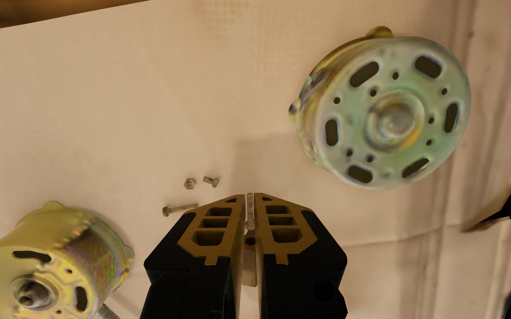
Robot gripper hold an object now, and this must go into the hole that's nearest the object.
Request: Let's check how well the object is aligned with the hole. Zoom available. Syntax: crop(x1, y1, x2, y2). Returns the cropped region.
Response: crop(180, 180, 280, 280)
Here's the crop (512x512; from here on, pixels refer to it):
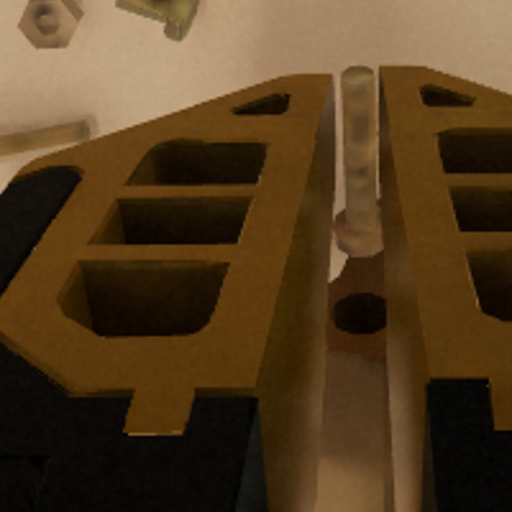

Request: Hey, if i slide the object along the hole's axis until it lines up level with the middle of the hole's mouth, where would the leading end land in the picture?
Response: (362, 309)

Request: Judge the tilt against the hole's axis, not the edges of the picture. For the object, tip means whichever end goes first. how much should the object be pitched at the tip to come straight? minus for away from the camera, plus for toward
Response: +8°

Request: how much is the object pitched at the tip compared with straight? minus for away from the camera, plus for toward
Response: -8°

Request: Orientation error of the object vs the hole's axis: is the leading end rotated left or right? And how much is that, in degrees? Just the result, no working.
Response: 0°

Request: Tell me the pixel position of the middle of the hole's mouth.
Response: (362, 313)

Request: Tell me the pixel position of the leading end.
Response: (361, 237)

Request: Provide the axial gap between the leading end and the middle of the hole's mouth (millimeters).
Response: 10 mm

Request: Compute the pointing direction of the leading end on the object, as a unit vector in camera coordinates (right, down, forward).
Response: [0.01, 0.89, 0.45]
